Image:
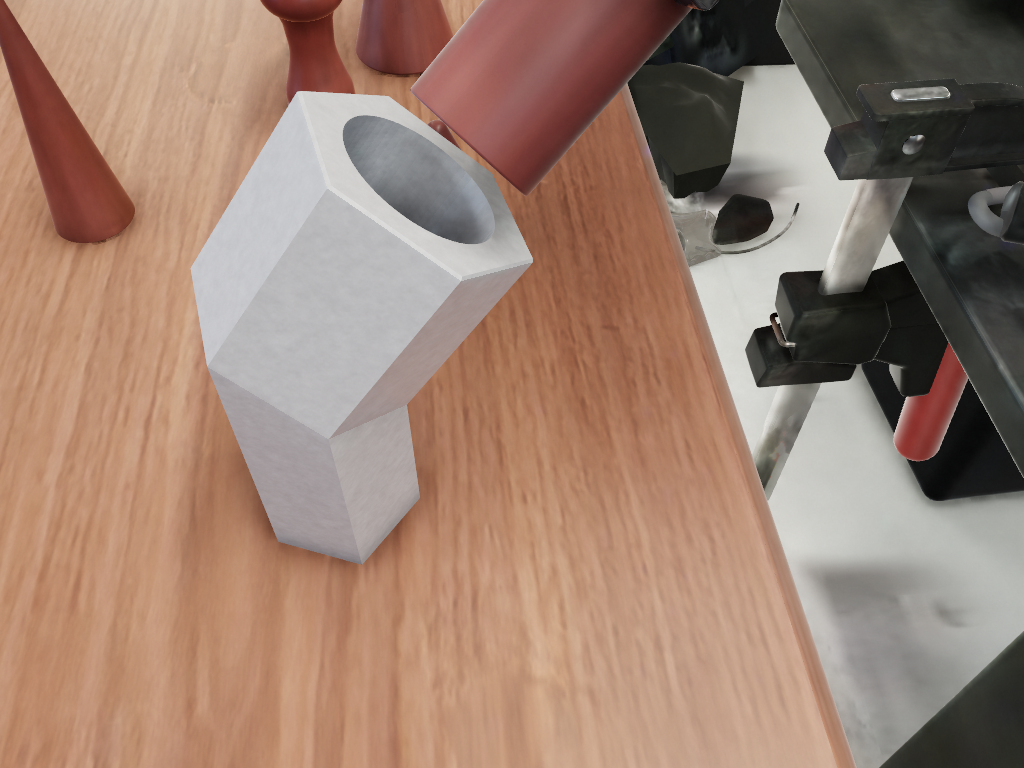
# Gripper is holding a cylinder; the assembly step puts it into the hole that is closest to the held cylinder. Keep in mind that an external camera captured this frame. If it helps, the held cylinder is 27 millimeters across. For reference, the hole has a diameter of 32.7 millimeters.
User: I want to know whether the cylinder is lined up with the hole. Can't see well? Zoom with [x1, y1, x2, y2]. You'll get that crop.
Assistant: [260, 0, 690, 430]
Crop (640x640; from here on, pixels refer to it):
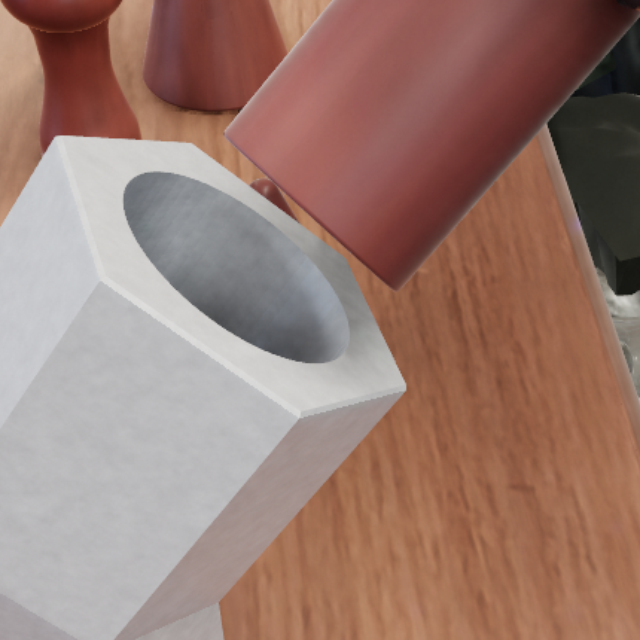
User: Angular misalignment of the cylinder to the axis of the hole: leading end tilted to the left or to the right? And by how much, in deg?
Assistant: Left, 3°
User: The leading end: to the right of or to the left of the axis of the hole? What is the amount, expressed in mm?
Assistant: Right, 3 mm
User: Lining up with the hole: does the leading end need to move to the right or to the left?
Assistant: Left
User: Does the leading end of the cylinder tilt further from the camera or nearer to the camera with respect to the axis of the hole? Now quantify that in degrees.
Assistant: Nearer, 21°
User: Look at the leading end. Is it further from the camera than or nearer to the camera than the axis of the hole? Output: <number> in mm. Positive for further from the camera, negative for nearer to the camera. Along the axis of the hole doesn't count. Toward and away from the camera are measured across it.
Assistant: -2
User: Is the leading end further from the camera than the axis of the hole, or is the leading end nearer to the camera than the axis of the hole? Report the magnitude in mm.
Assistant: Nearer, 2 mm
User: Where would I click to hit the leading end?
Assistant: [310, 215]
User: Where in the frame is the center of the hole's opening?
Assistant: [241, 265]
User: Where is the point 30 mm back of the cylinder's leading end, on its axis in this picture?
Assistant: [485, 10]
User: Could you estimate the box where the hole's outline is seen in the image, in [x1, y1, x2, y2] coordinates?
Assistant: [123, 171, 349, 362]
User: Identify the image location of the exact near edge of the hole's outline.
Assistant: [203, 314]
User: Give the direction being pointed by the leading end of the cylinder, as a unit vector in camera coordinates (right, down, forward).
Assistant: [-0.66, 0.73, 0.17]
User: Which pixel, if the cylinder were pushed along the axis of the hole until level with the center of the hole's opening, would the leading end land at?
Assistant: [256, 287]
